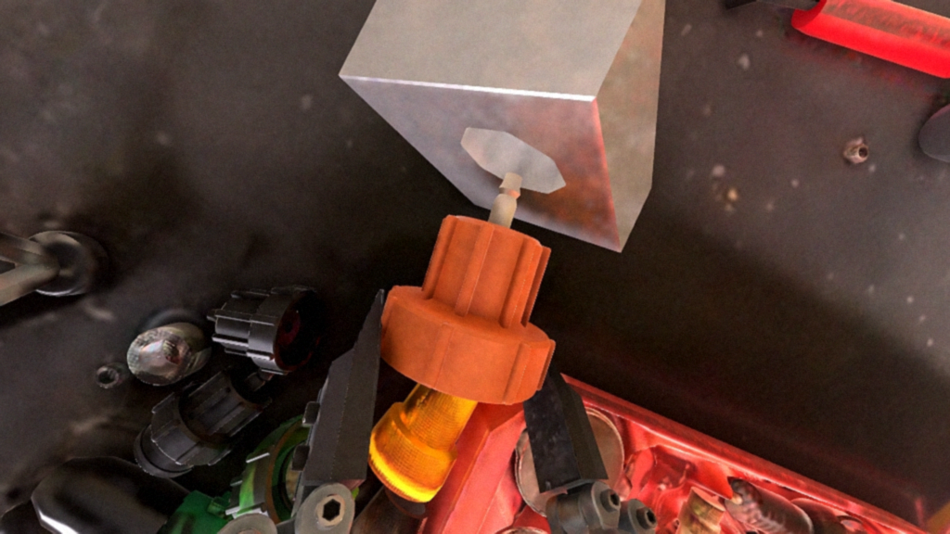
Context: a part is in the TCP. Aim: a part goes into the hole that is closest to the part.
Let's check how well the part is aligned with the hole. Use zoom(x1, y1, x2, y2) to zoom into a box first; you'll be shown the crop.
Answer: zoom(260, 90, 640, 470)
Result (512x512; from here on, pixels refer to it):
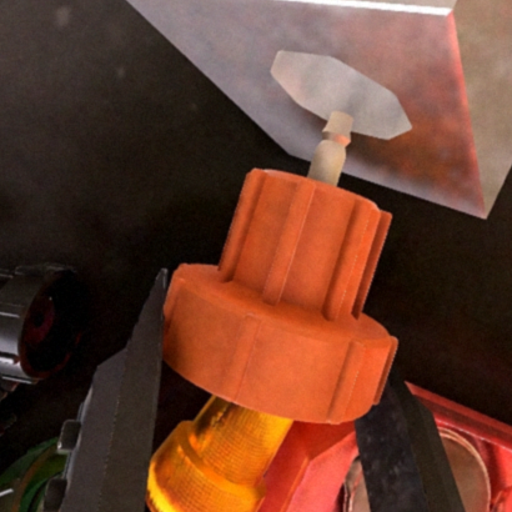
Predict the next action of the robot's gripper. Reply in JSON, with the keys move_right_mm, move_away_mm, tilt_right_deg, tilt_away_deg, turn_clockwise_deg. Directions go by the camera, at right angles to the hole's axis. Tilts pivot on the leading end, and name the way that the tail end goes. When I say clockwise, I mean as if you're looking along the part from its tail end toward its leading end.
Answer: {"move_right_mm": -2.9, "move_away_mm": 2.8, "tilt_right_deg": -9, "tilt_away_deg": -4, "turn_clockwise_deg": 0}
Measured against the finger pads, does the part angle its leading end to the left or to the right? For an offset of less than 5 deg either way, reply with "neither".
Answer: neither
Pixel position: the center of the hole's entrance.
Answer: [338, 99]
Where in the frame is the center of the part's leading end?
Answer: [342, 115]
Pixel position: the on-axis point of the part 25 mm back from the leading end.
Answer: [314, 204]
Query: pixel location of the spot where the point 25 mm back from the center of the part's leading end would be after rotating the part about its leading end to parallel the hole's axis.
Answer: [302, 198]
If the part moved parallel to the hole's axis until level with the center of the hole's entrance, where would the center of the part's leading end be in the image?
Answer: [349, 100]
